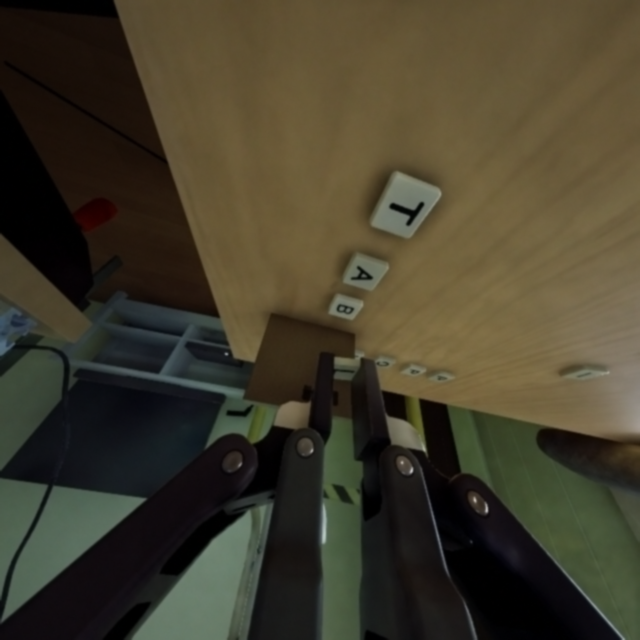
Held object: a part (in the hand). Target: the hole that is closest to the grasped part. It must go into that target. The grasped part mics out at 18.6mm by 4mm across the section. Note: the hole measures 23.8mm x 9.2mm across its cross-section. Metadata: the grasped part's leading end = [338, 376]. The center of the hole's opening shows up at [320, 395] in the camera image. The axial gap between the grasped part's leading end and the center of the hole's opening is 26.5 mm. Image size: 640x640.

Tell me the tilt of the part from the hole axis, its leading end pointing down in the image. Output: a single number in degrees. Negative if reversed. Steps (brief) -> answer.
Leading end at [338, 376]
10 mm back along its center line: [342, 368]
If it were straight, that would be at [344, 370]
The difference has a component of 2.0 px up in the image
At about 1.92 px/mm, that's 2.0 / 1.92 = 1.0 mm
Its back end leans asin(1.0 / 10) = 6° that way, so its leading end points down in the image
=> 6
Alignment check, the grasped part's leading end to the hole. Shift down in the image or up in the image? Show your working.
Leading end at [338, 376], hole at [320, 395]
Gap along the axis ≈ 26.5 mm
Pushed straight in, it lands at [325, 386]
Its miss has a component of 8.9 px up in the image
Scale that way ≈ 1.58 px/mm
Offset = 8.9 / 1.58 = 5.6 mm
=> Down
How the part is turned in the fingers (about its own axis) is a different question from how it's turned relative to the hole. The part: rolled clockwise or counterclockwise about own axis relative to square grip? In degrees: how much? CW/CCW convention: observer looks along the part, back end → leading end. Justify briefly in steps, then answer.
Across its leading end, its midline runs from [321, 374] to [354, 377]
Square in the fingers, that would run from [322, 373] to [354, 379]
So it's rolled about 5° counterclockwise
=> 5° counterclockwise
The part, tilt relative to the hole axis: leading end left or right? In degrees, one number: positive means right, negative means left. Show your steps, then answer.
Leading end at [338, 376]
10 mm back along its center line: [342, 368]
If it were straight, that would be at [344, 370]
The difference has a component of 2.3 px left
At about 1.83 px/mm, that's 2.3 / 1.83 = 1.3 mm
Its back end leans asin(1.3 / 10) = 7° that way, so its leading end points right
=> 7
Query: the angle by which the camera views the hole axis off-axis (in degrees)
18
